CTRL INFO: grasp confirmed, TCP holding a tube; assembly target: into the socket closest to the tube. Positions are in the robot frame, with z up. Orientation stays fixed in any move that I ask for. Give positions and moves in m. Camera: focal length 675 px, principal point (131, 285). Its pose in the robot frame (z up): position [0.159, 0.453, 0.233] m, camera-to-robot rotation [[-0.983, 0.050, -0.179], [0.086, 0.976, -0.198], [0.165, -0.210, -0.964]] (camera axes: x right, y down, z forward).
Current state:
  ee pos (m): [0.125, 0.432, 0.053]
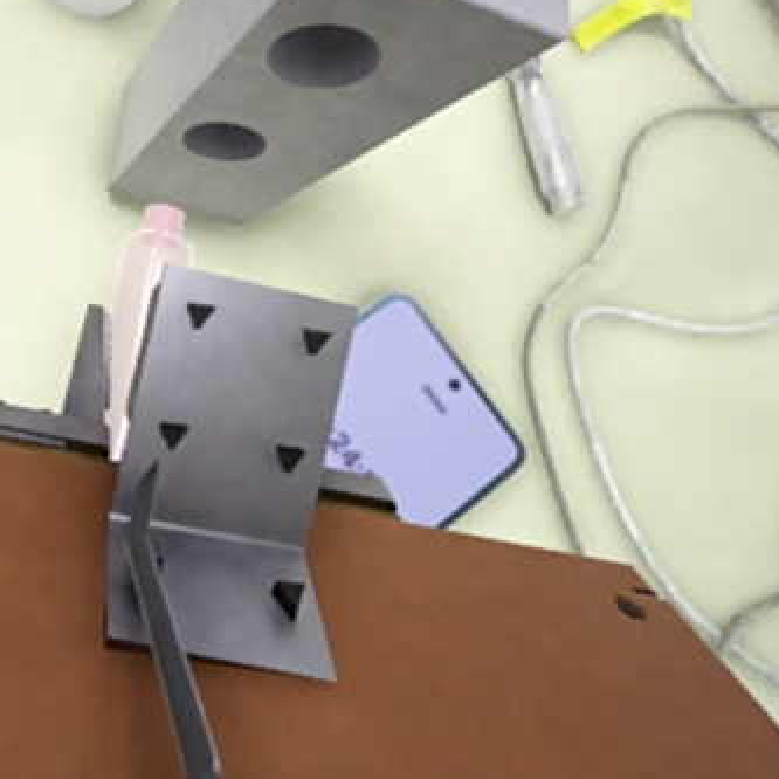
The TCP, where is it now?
[0.125, 0.432, 0.053]

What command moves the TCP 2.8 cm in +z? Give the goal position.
[0.125, 0.432, 0.081]
